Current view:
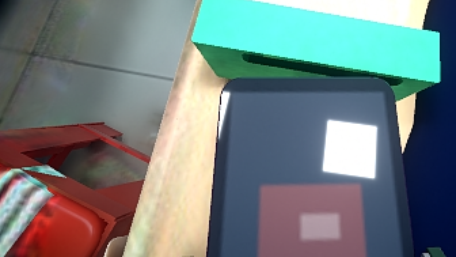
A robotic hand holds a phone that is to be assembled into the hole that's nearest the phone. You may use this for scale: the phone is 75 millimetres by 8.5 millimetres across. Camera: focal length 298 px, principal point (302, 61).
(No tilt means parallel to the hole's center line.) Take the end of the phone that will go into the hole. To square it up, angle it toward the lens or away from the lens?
Toward the lens
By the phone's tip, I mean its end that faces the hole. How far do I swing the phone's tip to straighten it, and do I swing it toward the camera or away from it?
2.2°, toward the camera
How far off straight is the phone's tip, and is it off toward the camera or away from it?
2.2°, away from the camera
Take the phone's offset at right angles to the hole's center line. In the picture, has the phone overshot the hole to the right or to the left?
It has overshot to the left.
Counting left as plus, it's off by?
6.2 mm
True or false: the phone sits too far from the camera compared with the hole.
False
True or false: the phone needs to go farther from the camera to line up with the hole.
True
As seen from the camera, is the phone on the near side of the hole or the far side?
near
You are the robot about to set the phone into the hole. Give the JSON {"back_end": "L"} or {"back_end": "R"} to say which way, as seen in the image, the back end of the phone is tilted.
{"back_end": "R"}
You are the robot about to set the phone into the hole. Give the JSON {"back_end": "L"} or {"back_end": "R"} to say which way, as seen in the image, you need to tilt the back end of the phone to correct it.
{"back_end": "L"}
